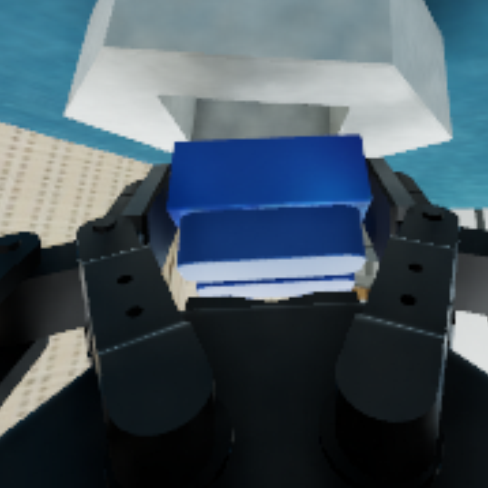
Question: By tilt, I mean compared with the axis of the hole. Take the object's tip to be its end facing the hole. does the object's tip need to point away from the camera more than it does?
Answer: no

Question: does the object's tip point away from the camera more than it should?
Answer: yes

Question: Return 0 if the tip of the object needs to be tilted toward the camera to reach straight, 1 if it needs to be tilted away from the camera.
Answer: 0

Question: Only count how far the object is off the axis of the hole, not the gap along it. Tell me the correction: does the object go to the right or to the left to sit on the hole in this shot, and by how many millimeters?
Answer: To the left, 6.4 millimeters

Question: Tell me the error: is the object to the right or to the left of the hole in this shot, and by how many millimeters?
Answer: To the right, 6.4 millimeters

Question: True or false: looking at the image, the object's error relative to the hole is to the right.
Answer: True

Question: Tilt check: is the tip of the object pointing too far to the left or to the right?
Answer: left
